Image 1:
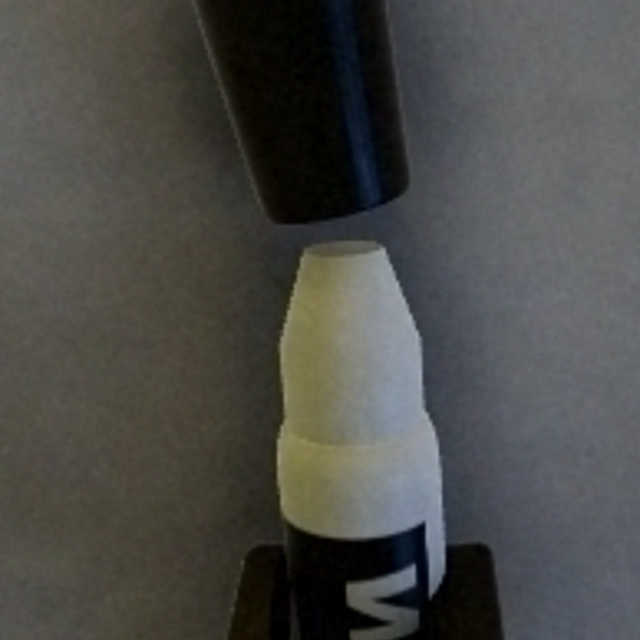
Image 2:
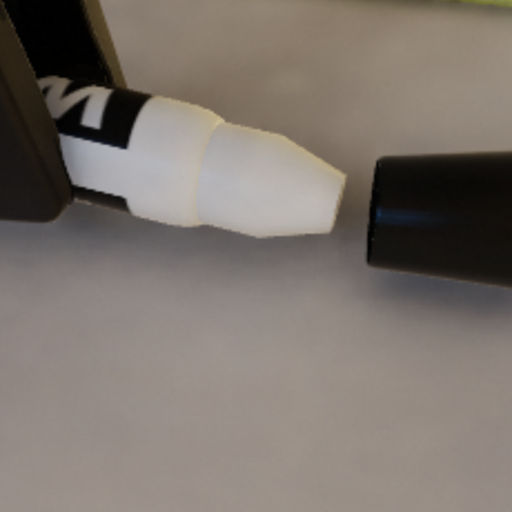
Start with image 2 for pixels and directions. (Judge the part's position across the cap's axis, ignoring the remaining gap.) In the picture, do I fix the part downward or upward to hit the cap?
Fix it downward in the picture.
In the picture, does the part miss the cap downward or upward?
It misses upward in the picture.
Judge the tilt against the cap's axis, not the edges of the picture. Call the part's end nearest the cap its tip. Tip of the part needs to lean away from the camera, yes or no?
Yes
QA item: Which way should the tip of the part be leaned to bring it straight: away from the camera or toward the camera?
The tip should be leaned 4.0° away from the camera.
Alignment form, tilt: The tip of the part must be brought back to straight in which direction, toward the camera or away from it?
The tip must be brought back 4.0° away from the camera.
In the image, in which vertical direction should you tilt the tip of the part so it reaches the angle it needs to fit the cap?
Up
